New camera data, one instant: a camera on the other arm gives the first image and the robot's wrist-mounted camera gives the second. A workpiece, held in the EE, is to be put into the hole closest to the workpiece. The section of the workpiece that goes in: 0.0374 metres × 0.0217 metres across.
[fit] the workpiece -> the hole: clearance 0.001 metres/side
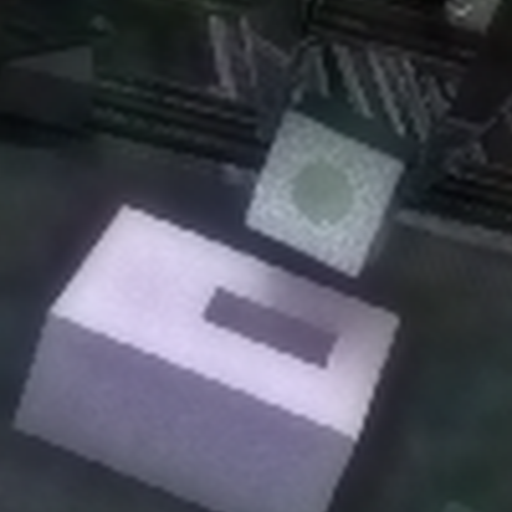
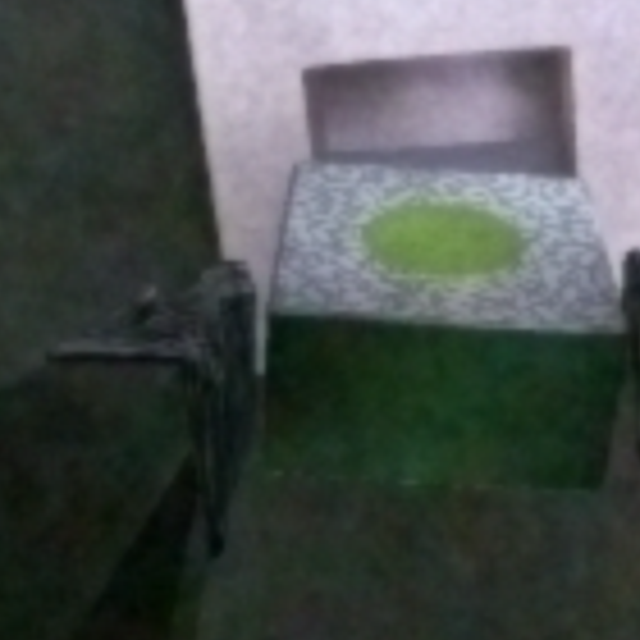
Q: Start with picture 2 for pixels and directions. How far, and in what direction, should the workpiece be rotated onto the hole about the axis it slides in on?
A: 9 degrees counterclockwise
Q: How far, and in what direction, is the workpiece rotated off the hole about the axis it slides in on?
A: 9 degrees clockwise
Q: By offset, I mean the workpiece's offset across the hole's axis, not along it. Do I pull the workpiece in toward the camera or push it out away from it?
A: Pull it in toward the camera, 3.5 mm.
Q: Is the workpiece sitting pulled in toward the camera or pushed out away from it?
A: Pushed out away from the camera, 3.5 mm.
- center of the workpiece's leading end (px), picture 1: x=311, y=242
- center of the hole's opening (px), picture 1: x=269, y=327
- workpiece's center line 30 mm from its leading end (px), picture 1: x=348, y=150
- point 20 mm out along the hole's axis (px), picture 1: x=292, y=270
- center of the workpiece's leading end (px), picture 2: x=434, y=240
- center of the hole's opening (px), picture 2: x=442, y=130
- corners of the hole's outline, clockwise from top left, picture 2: x=300, y=65, x=571, y=44, x=578, y=192, x=318, y=212
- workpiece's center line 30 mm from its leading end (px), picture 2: x=437, y=368
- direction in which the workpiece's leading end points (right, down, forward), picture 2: [-0.04, -0.34, 0.94]
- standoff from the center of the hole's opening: 29.0 mm
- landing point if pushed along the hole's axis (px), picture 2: x=432, y=152
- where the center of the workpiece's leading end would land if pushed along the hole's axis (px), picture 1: x=277, y=324
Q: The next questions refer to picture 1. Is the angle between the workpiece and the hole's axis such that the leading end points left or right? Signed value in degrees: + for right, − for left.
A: 0
